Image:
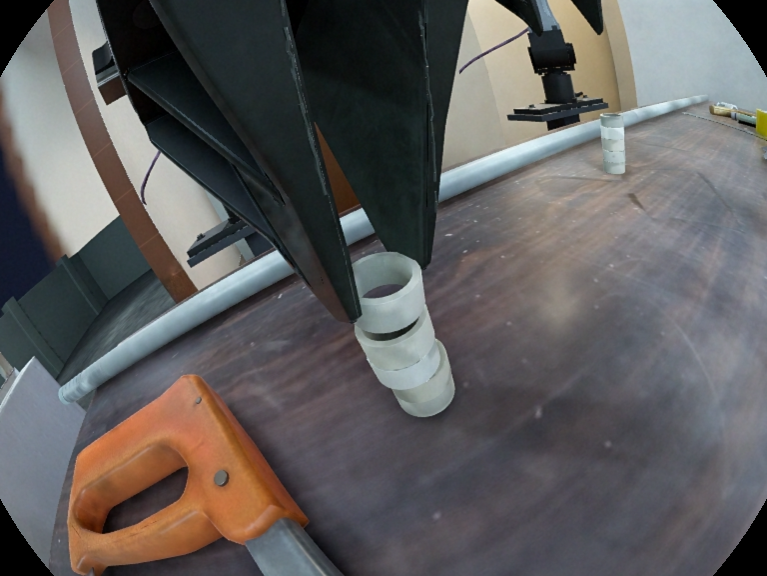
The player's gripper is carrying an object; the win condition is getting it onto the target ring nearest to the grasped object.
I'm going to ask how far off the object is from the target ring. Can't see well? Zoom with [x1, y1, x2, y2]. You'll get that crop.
[310, 270, 440, 400]
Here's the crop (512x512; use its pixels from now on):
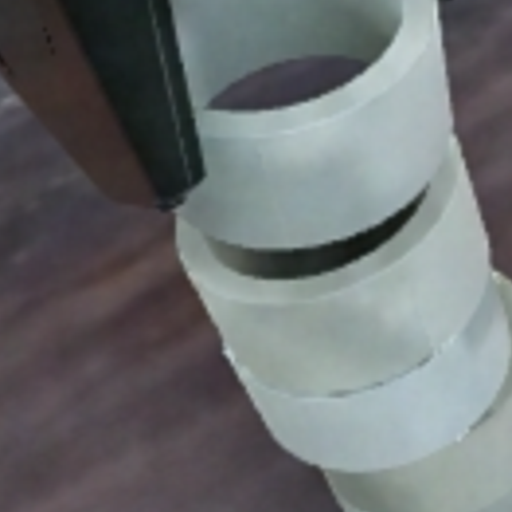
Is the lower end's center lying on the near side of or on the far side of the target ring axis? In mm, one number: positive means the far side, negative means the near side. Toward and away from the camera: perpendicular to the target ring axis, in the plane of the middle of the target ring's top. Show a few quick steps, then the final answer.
Lower end at [301, 136], target ring at [313, 188]
Gap along the axis ≈ 3.0 mm
Pushed straight on, it lands at [315, 168]
Its miss has a component of 18.0 px to the far side
Scale that way ≈ 8.73 px/mm
Offset = 18.0 / 8.73 = 2.1 mm
Final answer: 2.1
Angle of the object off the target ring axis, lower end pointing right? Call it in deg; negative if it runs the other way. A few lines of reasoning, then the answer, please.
Lower end at [301, 136]
10 mm back along its center line: [273, 24]
If it were straight, that would be at [254, 21]
The difference has a component of 16.5 px right
At about 15.37 px/mm, that's 16.5 / 15.37 = 1.1 mm
Its top leans asin(1.1 / 10) = 6° that way, so its lower end points left
Final answer: -6
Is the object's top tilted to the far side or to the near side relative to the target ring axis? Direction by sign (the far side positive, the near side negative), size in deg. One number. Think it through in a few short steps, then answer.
If it were straight, the object would be seen about 54° from end-on
It's seen about 47° from end-on
Its top leans 54 - 47 = 7° to the near side, so its lower end points to the far side
Final answer: -7
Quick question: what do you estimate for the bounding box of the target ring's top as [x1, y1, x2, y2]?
[173, 91, 458, 300]
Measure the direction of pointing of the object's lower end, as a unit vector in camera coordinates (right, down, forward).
[0.19, 0.75, 0.63]
